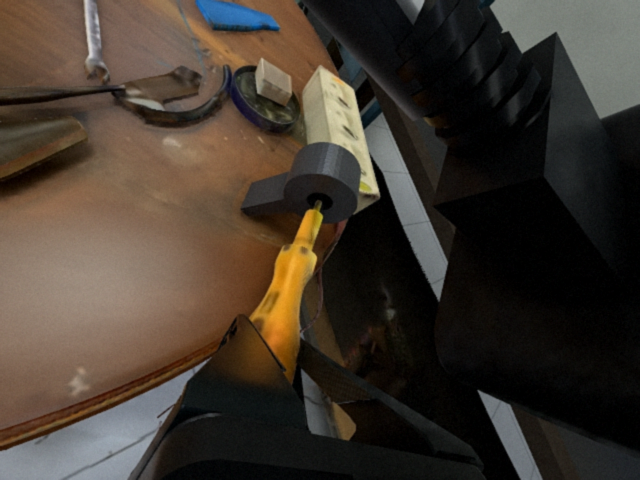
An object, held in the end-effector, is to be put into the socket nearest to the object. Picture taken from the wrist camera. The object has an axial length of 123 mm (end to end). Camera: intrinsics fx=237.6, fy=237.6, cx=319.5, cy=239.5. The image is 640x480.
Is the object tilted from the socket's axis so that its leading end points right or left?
right

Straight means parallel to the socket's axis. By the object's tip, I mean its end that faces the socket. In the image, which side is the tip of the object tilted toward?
Right
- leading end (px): (319, 202)
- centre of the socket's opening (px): (319, 201)
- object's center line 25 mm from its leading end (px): (307, 233)
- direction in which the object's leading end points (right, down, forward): [0.27, -0.82, 0.51]

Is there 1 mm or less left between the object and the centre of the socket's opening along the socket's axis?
yes
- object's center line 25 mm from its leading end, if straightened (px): (312, 234)
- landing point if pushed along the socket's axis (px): (319, 201)
